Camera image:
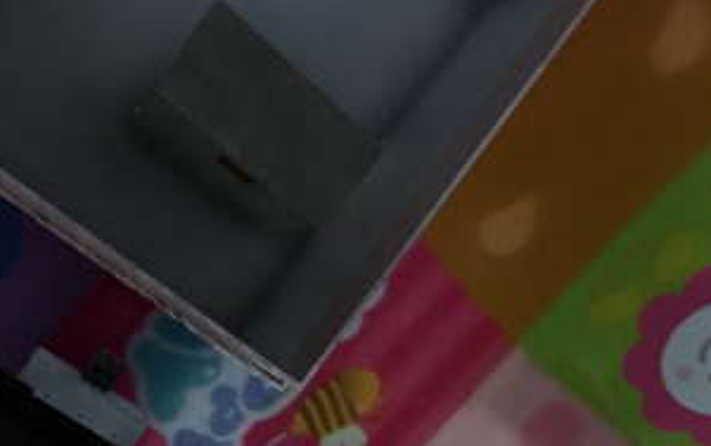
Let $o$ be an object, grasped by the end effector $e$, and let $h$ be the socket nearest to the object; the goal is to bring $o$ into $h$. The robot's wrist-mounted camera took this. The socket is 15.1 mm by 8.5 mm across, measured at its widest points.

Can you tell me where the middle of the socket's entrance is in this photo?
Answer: (235, 170)

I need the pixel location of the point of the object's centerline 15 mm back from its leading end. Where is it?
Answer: (89, 388)

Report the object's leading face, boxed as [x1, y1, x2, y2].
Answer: [98, 345, 126, 366]

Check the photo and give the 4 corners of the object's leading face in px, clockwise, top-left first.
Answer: (98, 345), (124, 362), (126, 366), (100, 349)

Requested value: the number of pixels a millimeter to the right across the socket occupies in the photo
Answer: 2.8

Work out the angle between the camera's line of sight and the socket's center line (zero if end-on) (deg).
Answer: 72 degrees

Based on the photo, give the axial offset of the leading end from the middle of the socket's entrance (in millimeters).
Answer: 79.1 mm

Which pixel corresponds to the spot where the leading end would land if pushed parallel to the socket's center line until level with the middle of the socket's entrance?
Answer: (242, 177)

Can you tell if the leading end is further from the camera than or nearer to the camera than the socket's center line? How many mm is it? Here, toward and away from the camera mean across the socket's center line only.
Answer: Can't tell exactly from this view: somewhere between 4.0 mm nearer and 7.0 mm further. I'd look again from closer, or from another side.

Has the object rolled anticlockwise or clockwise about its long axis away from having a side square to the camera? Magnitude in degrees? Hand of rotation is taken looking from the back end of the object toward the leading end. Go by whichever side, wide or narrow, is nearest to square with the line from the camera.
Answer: Can't tell exactly from this view: somewhere between 33 degrees clockwise and 2 degrees anticlockwise. A closer look or another angle would help.

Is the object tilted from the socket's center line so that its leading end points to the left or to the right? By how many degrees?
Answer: Left, 2 degrees

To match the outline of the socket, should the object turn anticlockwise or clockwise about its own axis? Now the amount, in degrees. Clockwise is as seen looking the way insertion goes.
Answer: Unclear from this view: somewhere between 29 degrees clockwise and 6 degrees anticlockwise. I'd look again from closer, or from another side.
